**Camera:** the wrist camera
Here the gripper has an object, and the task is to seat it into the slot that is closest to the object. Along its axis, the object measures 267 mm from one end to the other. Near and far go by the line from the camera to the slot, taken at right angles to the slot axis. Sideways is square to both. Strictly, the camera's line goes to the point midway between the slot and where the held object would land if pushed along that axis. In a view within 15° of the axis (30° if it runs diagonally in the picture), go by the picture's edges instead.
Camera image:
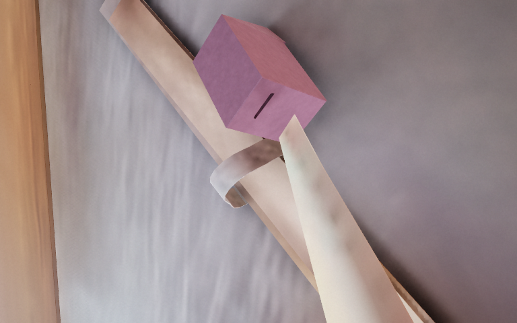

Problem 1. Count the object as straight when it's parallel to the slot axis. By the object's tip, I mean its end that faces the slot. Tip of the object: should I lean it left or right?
Left.

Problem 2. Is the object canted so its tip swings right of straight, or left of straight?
Right

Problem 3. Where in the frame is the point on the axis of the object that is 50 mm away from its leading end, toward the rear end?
(306, 178)

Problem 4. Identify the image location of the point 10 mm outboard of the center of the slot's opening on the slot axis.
(272, 120)

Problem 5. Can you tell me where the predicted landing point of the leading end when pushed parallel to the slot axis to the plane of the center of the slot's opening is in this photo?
(273, 105)

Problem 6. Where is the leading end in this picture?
(287, 126)

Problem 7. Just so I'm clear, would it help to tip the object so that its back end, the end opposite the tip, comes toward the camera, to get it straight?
No

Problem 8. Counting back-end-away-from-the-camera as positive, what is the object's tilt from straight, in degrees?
-30 degrees

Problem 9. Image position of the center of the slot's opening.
(263, 105)

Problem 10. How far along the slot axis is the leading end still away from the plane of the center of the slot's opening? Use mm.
14.4 mm

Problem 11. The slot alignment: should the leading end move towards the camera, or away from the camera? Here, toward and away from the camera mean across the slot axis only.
Towards

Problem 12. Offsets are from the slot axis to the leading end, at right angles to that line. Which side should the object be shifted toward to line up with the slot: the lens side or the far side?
the lens side

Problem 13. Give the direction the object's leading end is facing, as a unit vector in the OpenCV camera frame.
[-0.07, -0.40, 0.91]

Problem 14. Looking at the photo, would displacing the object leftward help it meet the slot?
Yes

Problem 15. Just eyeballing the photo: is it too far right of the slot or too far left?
It's too far right.

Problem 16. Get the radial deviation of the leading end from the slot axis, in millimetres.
5.0 mm
